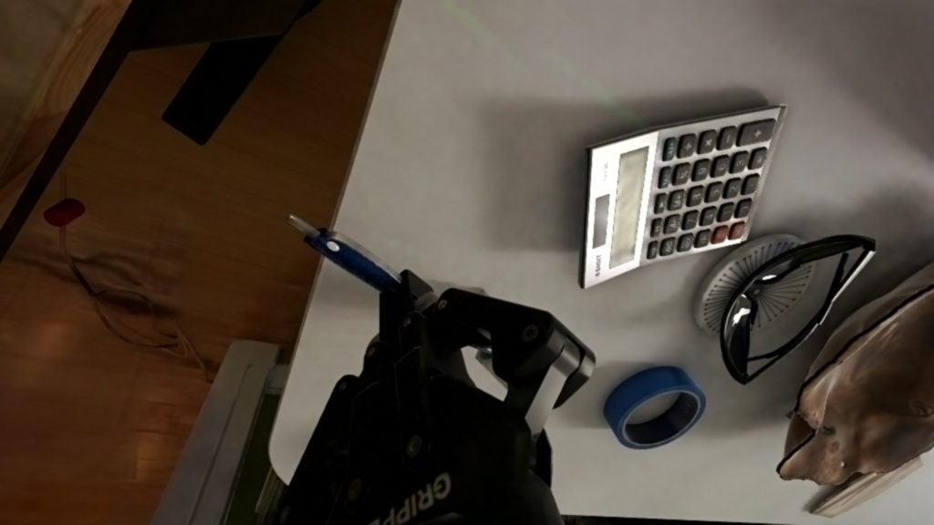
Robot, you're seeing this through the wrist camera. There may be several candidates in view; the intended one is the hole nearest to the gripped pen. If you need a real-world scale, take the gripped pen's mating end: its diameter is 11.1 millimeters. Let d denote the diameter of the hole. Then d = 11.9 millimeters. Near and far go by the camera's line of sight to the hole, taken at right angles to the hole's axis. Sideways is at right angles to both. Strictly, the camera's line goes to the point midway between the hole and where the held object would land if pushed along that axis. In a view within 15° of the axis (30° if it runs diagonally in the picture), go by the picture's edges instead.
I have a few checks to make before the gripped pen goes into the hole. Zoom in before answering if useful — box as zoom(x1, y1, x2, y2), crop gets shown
zoom(440, 310, 540, 410)
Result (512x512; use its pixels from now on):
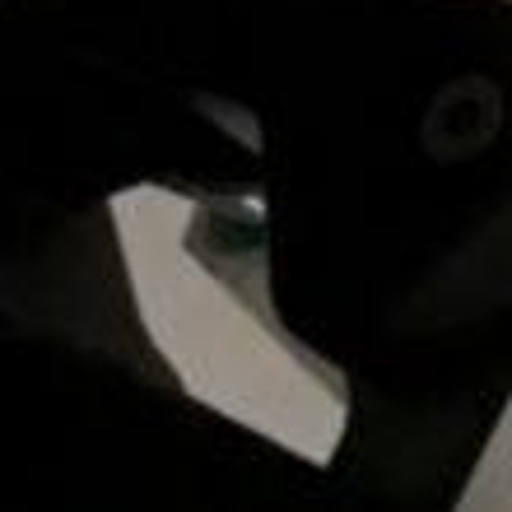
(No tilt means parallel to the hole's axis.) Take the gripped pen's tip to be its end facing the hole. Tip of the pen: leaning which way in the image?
Right
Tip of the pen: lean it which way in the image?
Left
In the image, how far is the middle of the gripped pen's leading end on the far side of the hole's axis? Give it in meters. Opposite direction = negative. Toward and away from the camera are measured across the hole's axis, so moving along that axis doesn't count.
-0.0035
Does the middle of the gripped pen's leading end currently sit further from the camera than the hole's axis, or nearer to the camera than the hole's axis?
Nearer
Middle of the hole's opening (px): [251, 206]
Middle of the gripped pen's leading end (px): [267, 215]
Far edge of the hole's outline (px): [228, 182]
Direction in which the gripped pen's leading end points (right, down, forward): [0.64, 0.52, 0.57]
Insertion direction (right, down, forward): [0.54, 0.66, 0.53]
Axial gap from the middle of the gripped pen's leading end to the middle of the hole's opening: 0.0005 m
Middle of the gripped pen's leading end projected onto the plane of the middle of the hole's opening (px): [269, 218]
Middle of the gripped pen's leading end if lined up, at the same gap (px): [249, 204]
